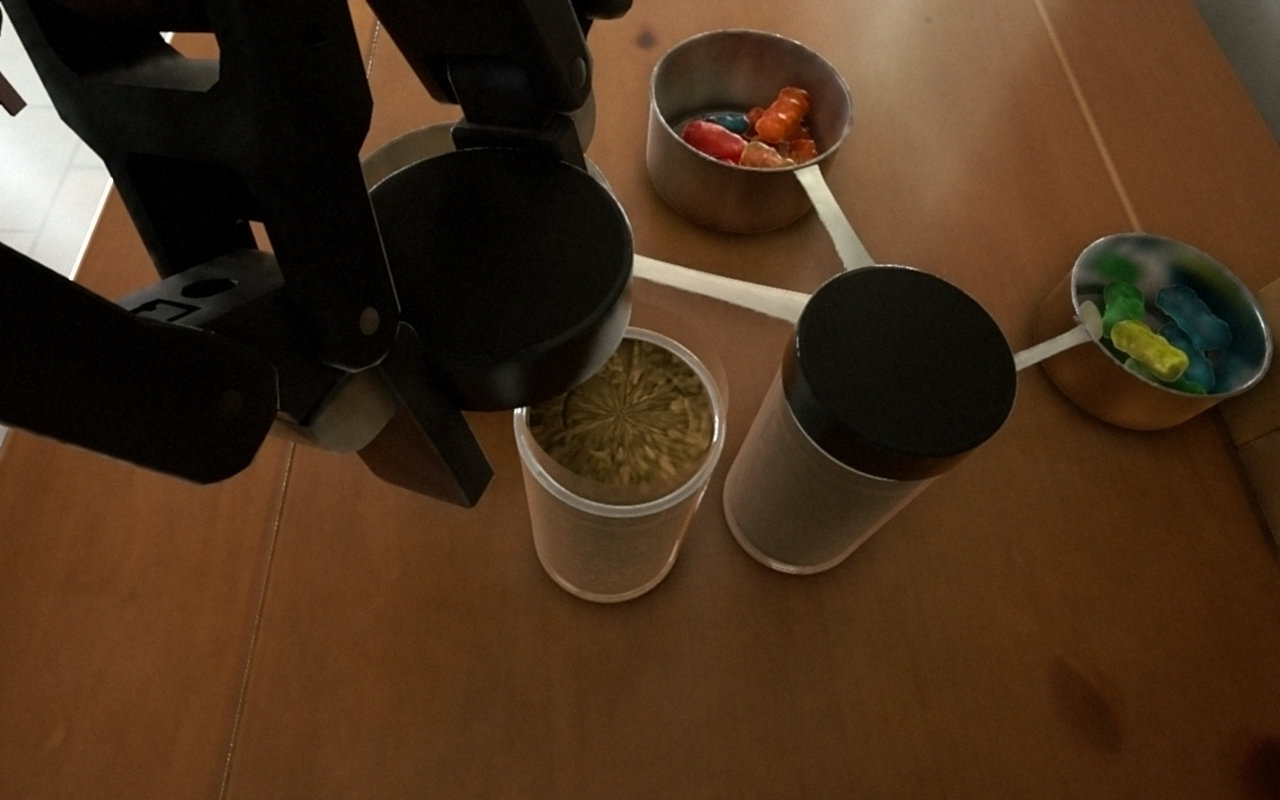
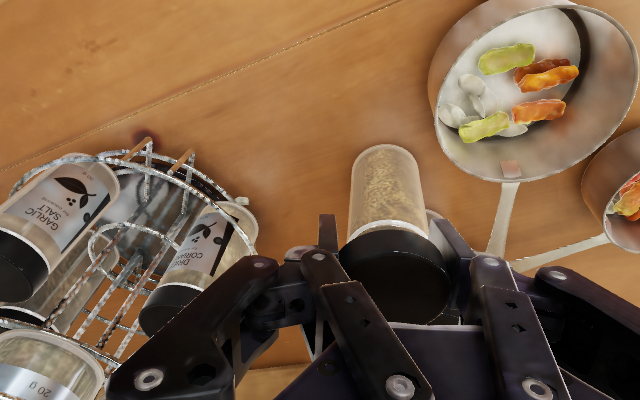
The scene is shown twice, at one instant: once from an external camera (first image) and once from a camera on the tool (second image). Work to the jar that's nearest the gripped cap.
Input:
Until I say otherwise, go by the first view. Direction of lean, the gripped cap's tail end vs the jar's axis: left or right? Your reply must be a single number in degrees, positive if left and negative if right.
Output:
1
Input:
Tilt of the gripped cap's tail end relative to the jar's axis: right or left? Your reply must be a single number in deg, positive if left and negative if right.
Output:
1
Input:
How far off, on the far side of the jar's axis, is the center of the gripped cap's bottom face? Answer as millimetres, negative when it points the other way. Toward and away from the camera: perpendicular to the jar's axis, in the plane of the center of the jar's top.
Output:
5.8
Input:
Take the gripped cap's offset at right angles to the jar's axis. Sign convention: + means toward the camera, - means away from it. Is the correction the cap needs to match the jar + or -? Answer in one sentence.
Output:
The correction is +.
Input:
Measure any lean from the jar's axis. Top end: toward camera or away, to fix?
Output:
toward
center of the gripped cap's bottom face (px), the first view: (495, 297)
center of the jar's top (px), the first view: (621, 412)
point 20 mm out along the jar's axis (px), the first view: (627, 361)
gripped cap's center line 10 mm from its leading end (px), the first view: (488, 254)
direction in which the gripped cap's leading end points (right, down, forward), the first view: [-0.05, 0.53, 0.84]
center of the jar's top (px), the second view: (388, 255)
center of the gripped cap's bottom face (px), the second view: (387, 272)
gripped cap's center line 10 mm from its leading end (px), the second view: (389, 291)
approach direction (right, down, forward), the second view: [0.11, -0.60, 0.79]
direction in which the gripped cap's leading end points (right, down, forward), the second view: [0.04, -0.56, 0.82]
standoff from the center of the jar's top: 31.9 mm
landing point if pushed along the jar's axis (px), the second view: (384, 220)
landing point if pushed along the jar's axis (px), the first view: (511, 389)
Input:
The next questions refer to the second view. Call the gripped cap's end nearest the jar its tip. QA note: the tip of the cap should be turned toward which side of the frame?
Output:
Right
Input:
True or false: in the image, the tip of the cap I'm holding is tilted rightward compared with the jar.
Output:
False
